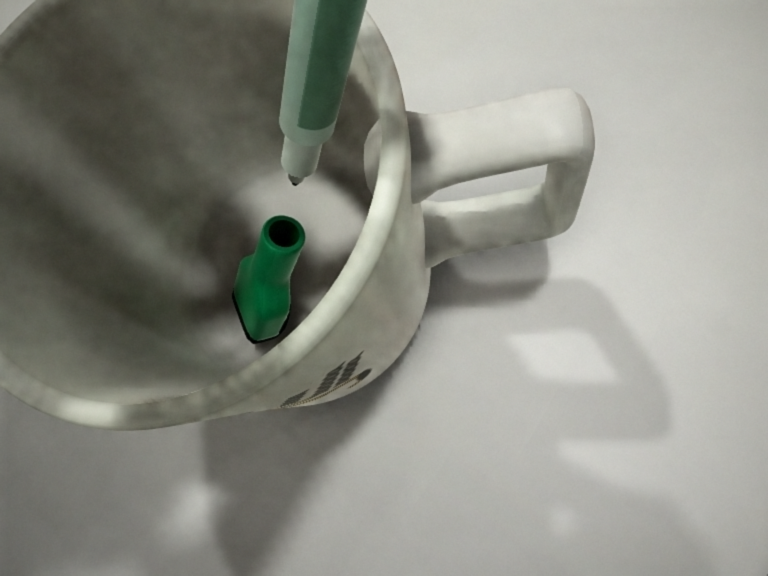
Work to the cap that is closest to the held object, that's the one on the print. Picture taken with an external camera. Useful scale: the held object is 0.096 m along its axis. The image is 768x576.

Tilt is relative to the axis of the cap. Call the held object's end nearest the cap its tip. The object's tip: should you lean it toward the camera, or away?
toward
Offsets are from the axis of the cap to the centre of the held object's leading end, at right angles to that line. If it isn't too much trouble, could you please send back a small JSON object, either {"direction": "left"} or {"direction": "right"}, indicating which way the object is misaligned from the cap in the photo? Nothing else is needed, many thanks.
{"direction": "left"}
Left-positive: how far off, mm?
1.3 mm
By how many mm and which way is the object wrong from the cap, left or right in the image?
1.3 mm left
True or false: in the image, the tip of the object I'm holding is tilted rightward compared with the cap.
True
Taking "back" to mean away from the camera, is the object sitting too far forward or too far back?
too far forward
